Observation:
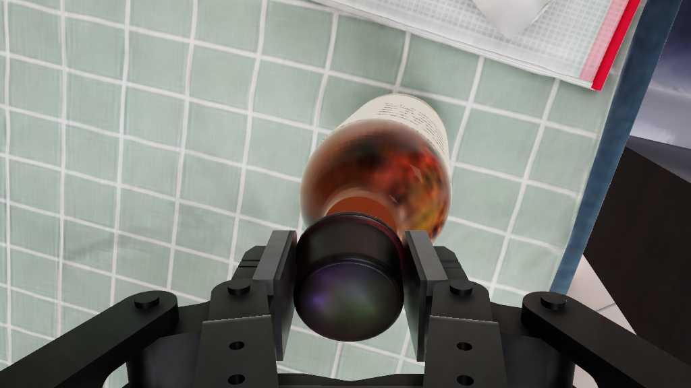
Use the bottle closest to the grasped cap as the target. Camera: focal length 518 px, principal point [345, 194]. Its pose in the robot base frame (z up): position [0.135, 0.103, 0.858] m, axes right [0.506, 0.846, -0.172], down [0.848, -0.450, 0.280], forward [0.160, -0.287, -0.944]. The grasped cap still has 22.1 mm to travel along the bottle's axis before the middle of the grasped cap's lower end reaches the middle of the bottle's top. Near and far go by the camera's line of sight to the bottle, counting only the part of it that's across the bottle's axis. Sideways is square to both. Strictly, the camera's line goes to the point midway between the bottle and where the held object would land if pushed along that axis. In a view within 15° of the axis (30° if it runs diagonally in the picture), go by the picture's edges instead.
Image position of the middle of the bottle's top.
[359, 232]

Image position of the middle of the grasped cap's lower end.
[349, 258]

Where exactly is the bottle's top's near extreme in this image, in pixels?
[373, 199]

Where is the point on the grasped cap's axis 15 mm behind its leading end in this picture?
[348, 289]

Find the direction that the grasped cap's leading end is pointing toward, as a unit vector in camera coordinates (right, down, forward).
[0.03, -0.47, 0.88]

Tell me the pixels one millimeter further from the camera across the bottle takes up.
2.7

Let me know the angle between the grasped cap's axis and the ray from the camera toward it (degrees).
35°

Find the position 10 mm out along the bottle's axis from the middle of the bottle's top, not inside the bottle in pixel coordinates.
[354, 243]

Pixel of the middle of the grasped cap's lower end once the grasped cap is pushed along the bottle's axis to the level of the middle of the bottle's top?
[360, 233]

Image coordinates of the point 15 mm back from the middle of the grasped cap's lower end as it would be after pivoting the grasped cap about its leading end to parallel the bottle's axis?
[340, 279]

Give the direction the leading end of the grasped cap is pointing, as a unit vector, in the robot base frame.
[-0.24, -0.02, -0.97]

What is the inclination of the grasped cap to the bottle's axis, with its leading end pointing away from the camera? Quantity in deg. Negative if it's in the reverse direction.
-8

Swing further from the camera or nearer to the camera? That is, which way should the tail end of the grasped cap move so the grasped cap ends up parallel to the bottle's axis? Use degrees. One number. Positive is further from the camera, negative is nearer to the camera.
-8

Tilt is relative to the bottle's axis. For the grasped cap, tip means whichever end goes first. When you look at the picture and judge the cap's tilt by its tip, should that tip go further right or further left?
The tip should go further right.

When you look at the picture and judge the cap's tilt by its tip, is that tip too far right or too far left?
The tip is too far left.

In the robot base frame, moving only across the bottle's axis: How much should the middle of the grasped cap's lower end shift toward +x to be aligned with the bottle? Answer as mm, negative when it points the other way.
-0.3
